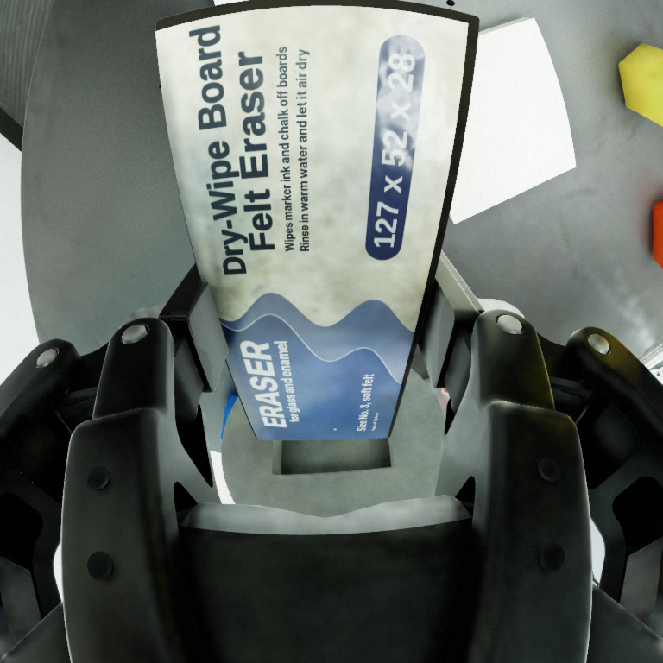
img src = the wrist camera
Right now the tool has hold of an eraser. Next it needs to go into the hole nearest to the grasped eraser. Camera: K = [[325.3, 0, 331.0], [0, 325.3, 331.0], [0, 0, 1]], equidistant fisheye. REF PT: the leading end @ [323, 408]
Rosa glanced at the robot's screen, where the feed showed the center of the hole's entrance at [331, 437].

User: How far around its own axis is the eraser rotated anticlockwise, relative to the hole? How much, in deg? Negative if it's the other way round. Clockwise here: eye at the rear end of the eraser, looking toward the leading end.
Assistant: -0.4
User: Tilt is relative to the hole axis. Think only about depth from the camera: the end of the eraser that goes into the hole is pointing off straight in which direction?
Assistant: Toward the camera
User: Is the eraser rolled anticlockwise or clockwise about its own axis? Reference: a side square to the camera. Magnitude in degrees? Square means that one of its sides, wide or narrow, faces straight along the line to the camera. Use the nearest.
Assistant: 0.4° clockwise
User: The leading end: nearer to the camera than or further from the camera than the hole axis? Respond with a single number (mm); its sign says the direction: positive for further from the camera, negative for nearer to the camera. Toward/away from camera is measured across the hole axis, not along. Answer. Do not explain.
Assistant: 1.0
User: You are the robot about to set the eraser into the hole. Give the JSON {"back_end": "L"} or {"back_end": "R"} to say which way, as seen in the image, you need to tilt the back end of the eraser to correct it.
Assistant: {"back_end": "L"}
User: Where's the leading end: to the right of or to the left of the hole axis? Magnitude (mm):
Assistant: 0.6 mm right
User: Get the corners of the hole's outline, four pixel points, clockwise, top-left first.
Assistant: [274, 408], [386, 399], [395, 466], [271, 474]
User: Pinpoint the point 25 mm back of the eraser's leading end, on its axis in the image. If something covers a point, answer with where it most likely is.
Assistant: [322, 370]
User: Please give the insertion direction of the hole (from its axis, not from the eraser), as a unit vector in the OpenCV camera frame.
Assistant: [0.11, 0.63, 0.77]
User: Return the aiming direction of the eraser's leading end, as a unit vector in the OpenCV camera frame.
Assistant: [-0.01, 0.71, 0.71]
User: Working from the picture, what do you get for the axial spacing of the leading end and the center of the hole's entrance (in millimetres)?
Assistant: 31.1
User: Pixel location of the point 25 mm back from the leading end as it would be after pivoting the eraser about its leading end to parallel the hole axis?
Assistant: [313, 376]
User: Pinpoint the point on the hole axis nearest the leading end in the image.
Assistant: [322, 410]
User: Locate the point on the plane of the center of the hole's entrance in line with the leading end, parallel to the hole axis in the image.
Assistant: [331, 435]
